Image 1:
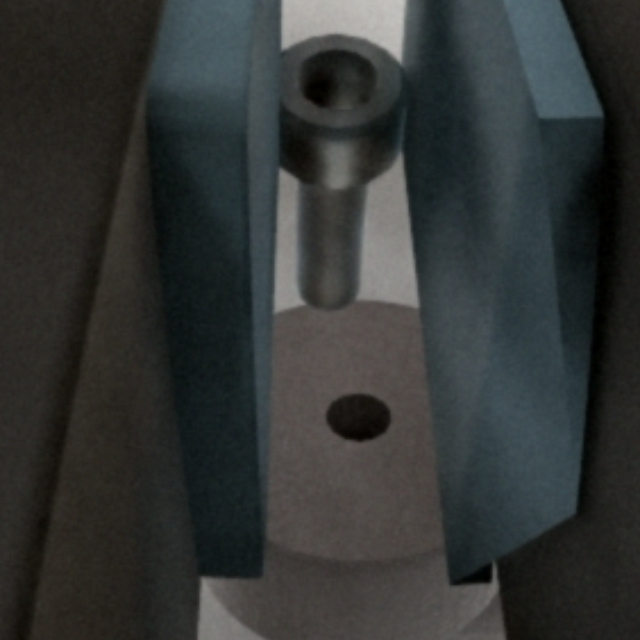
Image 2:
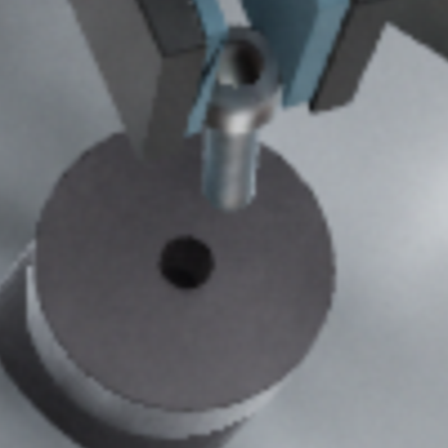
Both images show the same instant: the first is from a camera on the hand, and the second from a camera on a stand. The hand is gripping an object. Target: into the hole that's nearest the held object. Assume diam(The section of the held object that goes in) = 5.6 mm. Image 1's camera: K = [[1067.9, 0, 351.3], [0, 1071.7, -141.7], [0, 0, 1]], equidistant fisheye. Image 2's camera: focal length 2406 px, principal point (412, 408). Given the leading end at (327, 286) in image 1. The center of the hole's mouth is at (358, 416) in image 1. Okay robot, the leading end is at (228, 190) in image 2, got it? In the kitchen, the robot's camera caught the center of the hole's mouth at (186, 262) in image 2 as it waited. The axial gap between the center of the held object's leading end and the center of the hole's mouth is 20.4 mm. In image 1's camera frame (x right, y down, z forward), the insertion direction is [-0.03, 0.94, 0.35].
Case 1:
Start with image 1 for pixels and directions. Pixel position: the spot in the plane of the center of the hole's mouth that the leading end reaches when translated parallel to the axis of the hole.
(325, 436)
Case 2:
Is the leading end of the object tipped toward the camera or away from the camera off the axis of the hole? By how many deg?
15 deg away
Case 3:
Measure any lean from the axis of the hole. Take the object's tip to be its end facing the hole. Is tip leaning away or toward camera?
away
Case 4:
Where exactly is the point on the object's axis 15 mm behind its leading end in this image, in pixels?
(332, 179)
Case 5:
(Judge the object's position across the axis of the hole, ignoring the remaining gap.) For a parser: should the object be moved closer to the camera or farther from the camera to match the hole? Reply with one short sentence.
It should be moved farther from the camera.
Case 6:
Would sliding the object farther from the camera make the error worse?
No
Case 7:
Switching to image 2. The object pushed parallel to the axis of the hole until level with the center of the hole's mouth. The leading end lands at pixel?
(206, 235)
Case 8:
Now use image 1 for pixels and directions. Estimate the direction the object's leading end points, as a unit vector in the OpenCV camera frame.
[-0.04, 0.82, 0.58]
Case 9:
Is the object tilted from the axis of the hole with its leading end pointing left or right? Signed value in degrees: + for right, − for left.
-1
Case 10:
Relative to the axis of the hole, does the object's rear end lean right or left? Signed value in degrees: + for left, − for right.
-1
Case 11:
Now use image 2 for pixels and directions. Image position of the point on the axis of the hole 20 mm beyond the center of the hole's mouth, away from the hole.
(206, 221)
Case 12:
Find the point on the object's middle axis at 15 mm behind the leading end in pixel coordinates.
(232, 119)
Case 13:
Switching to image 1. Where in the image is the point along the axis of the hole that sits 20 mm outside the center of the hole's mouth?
(365, 270)
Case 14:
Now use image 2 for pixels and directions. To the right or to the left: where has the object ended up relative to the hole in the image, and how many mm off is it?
To the right, 2 mm
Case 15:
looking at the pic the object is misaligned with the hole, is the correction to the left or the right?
to the left
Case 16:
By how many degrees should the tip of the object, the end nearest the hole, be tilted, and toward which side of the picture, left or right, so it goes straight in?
5° to the left
